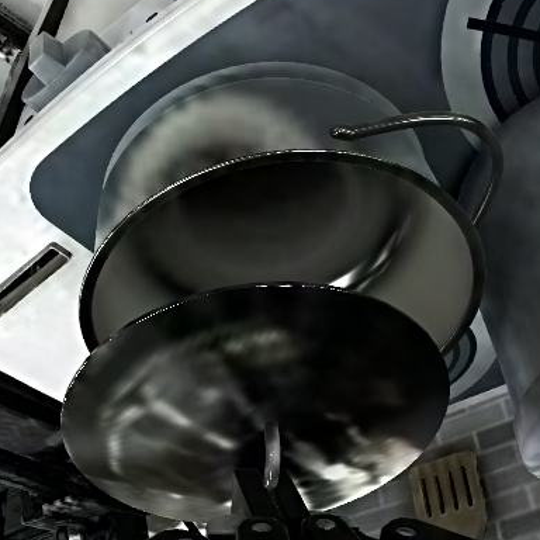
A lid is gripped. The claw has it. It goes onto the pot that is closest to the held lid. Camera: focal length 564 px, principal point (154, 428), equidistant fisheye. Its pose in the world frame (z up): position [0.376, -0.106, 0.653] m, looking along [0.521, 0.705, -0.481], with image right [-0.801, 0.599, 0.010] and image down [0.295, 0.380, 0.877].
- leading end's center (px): (259, 433)
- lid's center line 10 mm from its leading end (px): (262, 461)
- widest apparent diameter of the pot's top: 409 px
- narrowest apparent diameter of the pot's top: 271 px
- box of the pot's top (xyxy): [79, 149, 485, 426]
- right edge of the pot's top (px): (483, 301)
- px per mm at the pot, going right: 3.4
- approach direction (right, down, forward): [-0.01, -0.88, 0.48]
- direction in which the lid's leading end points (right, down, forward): [0.00, -0.81, 0.58]
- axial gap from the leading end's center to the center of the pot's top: 22 mm
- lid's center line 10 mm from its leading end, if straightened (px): (262, 463)
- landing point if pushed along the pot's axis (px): (252, 374)
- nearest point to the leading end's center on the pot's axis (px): (300, 389)

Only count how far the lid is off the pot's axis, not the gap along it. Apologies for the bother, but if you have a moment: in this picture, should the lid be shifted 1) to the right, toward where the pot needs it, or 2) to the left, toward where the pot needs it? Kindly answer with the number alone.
1

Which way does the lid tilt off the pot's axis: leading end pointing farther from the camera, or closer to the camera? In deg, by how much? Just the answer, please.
7 degrees farther

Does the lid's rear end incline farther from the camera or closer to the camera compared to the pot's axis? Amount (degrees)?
7 degrees closer

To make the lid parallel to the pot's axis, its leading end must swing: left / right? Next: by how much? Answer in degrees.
1 degree right

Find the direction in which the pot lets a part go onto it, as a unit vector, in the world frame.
[0.00, 0.00, -1.00]

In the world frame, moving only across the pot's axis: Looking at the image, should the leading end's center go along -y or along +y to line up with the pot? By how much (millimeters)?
16 mm -y

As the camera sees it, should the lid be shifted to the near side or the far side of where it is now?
the near side

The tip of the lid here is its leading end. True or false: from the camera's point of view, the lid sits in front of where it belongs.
False
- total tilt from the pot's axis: 7 degrees
